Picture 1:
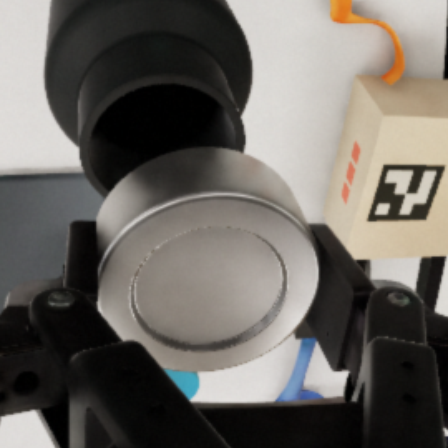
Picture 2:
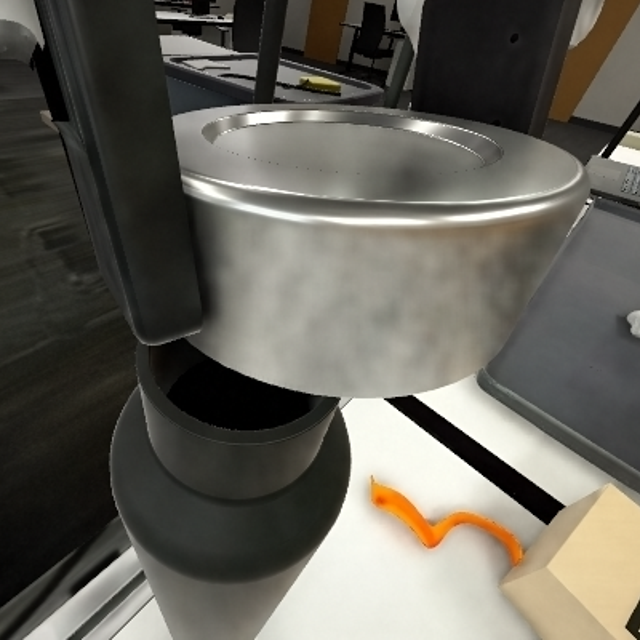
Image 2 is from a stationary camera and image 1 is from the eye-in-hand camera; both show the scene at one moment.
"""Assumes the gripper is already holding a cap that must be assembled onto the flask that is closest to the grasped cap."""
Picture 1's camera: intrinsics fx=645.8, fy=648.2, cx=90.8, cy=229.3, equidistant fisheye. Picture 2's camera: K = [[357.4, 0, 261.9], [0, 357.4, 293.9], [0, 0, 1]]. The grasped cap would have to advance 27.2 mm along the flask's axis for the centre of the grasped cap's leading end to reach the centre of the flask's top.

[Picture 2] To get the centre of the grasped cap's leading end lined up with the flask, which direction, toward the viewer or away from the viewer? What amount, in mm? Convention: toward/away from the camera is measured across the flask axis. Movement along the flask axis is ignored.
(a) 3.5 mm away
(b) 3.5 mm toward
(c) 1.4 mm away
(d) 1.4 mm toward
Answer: a
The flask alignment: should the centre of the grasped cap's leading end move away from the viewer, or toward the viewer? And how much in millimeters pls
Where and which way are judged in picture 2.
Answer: Away, 3.5 mm
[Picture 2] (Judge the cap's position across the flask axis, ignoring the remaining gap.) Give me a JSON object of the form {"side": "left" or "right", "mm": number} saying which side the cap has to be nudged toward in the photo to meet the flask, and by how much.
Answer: {"side": "left", "mm": 12.6}
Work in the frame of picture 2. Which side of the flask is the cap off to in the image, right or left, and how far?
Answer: Right, 12.6 mm
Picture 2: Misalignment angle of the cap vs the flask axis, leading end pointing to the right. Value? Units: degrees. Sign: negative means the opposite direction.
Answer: 5
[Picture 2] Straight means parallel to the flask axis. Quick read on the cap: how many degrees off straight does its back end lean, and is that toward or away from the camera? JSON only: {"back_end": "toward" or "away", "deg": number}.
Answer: {"back_end": "away", "deg": 4}
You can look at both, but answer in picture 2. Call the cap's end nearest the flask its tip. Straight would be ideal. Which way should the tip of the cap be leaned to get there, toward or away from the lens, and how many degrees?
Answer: Away from the lens, 4°
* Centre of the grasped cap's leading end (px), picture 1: [198, 241]
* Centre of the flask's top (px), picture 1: [163, 150]
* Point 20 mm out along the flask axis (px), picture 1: [171, 192]
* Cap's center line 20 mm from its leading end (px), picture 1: [208, 289]
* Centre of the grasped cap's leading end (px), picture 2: [323, 268]
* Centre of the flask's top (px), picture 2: [245, 344]
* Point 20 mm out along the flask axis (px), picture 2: [252, 276]
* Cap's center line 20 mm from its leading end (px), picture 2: [341, 146]
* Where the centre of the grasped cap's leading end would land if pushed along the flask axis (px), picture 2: [297, 366]
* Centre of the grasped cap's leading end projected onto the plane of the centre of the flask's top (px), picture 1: [185, 180]
